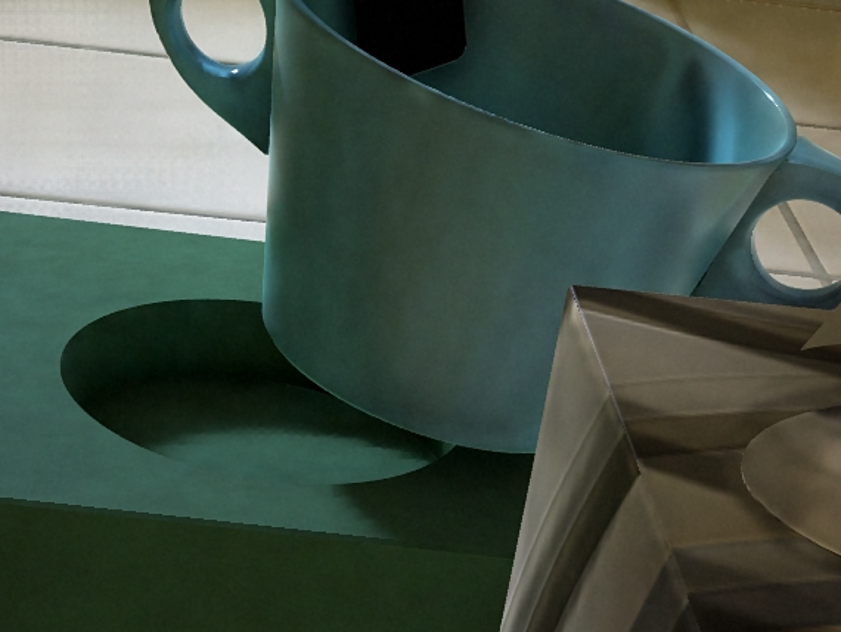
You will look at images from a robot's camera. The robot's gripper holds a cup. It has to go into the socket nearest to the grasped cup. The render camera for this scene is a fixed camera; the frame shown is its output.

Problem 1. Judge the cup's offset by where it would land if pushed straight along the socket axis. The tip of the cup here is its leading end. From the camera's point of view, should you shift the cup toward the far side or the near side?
The far side
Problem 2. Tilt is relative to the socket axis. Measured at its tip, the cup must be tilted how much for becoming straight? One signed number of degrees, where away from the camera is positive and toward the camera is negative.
+2°
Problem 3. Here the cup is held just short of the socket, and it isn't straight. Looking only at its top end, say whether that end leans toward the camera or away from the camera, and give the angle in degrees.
Away from the camera, 2°
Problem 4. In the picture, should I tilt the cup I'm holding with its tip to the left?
No
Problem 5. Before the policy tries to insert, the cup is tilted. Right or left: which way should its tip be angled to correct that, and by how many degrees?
Right, 9 degrees
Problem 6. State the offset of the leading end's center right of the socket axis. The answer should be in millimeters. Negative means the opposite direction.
+30.0
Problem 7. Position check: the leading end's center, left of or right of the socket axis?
right
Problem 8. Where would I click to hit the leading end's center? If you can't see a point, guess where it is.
(428, 366)
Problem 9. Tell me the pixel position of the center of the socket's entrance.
(264, 386)
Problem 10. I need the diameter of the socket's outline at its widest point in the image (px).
410 px
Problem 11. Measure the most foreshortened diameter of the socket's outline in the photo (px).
175 px
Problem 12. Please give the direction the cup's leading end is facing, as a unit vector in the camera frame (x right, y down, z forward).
[-0.29, 0.87, 0.39]
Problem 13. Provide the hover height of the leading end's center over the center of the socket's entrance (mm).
10.5 mm
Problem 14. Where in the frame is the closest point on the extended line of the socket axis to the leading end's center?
(271, 336)
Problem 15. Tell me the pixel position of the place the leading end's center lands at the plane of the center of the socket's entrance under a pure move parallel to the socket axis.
(420, 416)
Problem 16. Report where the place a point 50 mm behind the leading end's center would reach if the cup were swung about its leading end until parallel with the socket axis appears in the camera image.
(472, 117)
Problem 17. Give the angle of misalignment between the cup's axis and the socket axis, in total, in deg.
9°
